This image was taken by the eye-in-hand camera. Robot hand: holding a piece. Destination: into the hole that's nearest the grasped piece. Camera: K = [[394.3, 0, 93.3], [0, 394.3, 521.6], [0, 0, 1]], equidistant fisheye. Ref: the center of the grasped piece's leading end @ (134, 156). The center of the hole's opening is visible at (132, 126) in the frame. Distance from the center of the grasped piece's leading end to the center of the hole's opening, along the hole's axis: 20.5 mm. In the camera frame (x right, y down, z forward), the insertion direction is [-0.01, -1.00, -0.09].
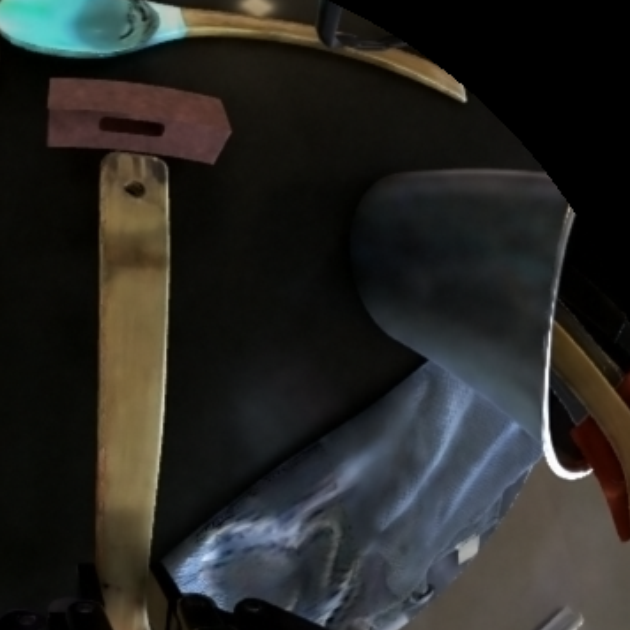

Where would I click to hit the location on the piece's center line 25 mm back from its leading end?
(134, 208)

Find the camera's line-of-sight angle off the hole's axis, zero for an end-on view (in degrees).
37.8

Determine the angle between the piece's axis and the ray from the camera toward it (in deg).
56.8

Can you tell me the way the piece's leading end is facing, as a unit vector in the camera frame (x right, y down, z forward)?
[0.02, -0.94, -0.34]

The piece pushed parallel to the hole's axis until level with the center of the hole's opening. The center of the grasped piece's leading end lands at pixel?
(131, 126)

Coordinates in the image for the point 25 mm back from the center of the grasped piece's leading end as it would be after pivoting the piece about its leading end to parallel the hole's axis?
(139, 199)

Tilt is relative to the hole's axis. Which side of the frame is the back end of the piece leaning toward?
Left

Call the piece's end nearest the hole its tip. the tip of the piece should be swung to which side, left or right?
left

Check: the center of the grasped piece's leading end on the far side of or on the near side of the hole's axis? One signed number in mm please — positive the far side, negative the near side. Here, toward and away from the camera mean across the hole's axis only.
0.2

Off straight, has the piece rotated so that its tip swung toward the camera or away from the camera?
Toward the camera
